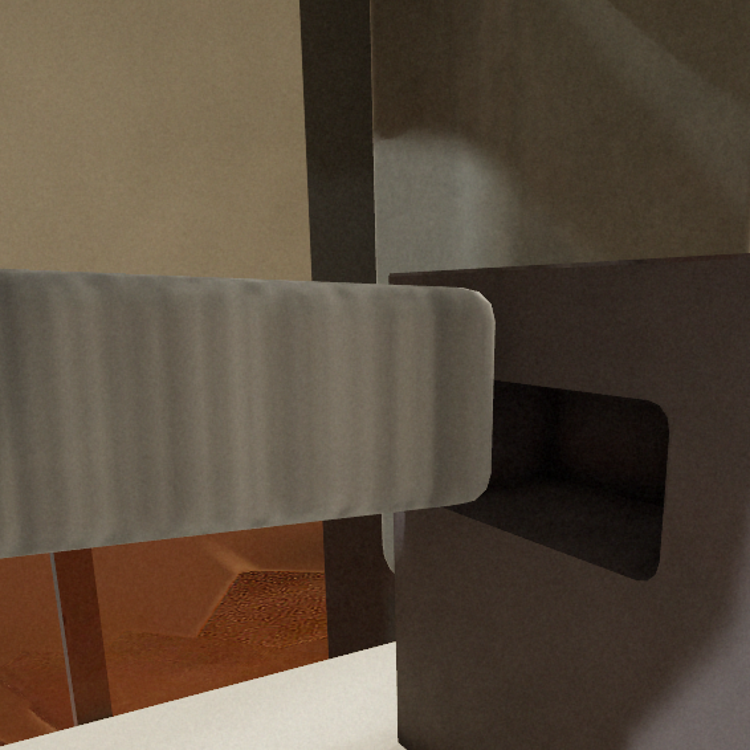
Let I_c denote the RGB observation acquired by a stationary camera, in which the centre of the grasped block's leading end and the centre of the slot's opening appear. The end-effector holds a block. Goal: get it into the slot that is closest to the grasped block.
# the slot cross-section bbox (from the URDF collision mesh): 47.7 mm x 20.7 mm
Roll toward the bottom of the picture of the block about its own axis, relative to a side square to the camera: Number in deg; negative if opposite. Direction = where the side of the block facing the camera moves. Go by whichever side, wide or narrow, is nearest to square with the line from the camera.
3

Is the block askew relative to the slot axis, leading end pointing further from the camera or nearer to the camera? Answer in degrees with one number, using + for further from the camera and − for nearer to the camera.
1

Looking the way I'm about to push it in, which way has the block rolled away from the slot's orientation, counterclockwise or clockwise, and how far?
Counterclockwise, 3°.

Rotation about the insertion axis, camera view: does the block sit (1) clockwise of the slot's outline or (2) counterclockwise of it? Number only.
2

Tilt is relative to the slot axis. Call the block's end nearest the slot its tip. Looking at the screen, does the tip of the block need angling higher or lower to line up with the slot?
Higher

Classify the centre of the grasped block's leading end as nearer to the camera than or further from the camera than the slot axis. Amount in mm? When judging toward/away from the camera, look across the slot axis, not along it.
Nearer, 2.7 mm
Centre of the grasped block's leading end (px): [378, 390]
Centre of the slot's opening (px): [520, 461]
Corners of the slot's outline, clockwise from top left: [420, 370], [671, 403], [657, 588], [421, 499]
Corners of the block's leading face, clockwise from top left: [294, 314], [506, 291], [500, 500], [297, 452]
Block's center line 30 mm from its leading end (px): [118, 398]
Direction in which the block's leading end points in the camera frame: [0.87, -0.10, 0.48]
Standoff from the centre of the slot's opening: 21.8 mm
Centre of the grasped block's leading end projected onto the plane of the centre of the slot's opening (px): [523, 375]
